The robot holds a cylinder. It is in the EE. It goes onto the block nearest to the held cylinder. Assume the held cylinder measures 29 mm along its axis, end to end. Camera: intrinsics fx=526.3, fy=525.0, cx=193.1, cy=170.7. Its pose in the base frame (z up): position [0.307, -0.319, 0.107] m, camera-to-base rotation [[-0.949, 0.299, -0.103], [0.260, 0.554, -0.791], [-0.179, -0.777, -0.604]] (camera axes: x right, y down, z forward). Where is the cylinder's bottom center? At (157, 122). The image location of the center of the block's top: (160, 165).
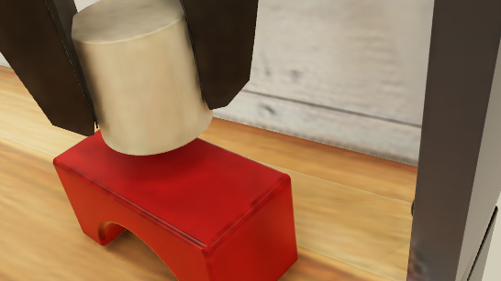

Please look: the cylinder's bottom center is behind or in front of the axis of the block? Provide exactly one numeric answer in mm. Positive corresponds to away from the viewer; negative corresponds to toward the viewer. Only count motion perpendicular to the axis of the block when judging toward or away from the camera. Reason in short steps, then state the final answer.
Bottom at (157, 122), block at (160, 165)
Gap along the axis ≈ 8.4 mm
Pushed straight on, it lands at (164, 148)
Its miss has a component of 14.6 px away from the viewer
Scale that way ≈ 2.21 px/mm
Offset = 14.6 / 2.21 = 6.6 mm
Final answer: 6.6
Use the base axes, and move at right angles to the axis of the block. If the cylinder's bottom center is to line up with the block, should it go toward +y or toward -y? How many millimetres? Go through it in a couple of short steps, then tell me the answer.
Move to the right ≈ -2.2 mm, along [-1.00, 0.07, 0.00]
Move away from the viewer ≈ -6.6 mm, along [-0.07, -1.00, 0.00]
y: -2.2 × 0.07 + -6.6 × -1.0 = 6.4 mm
Final answer: 6.4 mm +y
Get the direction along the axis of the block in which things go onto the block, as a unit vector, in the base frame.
[0.00, 0.00, -1.00]
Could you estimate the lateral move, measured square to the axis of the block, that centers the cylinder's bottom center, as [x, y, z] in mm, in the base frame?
[2.7, 6.4, 0.0]
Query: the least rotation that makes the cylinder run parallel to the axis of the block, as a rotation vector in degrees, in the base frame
[0, 0, 0]
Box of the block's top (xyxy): [48, 107, 293, 251]
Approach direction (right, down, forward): [0.18, 0.78, 0.60]
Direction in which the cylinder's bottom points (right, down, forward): [0.18, 0.78, 0.60]
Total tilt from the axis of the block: 0 degrees
